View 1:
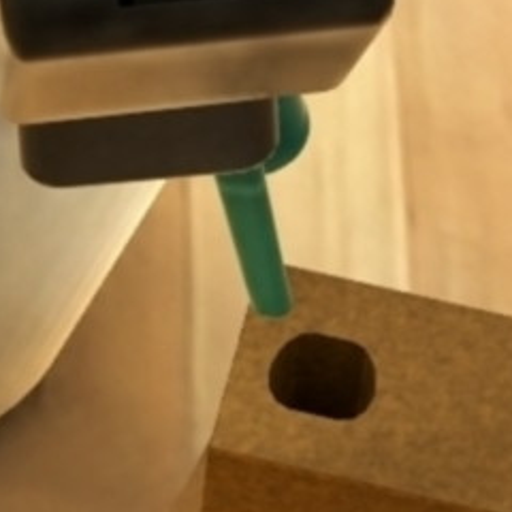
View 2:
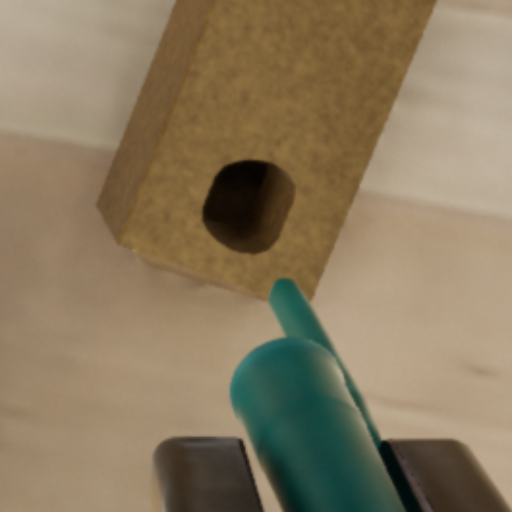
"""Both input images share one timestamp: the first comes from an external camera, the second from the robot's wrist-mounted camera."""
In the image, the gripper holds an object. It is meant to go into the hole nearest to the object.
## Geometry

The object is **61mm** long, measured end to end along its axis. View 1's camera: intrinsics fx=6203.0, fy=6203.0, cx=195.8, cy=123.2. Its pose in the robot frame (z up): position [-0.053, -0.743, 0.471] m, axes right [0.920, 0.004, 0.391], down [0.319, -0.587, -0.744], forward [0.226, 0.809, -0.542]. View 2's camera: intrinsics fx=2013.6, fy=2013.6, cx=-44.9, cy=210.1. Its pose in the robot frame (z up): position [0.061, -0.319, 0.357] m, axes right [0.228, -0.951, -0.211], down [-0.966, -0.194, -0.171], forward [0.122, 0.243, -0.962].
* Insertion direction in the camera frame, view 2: [-0.05, -0.22, 0.97]

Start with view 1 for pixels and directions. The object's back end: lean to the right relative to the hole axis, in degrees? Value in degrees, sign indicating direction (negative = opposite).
-10.3

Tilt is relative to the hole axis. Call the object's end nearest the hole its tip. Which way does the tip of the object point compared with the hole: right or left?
Right
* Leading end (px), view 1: (273, 312)

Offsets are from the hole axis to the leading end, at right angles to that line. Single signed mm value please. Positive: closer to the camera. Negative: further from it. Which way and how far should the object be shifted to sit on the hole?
-2.2

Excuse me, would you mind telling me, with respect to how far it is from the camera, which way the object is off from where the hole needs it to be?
Too near the camera

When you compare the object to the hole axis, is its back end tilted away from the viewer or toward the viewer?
Toward

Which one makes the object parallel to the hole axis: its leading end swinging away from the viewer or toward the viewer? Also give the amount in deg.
3.2° toward
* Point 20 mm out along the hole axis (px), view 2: (289, 251)

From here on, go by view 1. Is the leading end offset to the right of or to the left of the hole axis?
Left

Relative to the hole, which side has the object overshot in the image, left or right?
Left
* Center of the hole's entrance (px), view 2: (247, 205)
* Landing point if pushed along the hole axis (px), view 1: (264, 388)
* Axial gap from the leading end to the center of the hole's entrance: 12.8 mm
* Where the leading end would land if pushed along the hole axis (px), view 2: (254, 257)
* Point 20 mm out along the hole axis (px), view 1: (339, 254)
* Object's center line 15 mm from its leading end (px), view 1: (253, 224)
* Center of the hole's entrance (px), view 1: (323, 375)
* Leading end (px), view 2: (280, 289)

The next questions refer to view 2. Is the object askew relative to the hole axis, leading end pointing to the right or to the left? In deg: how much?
0.7° left
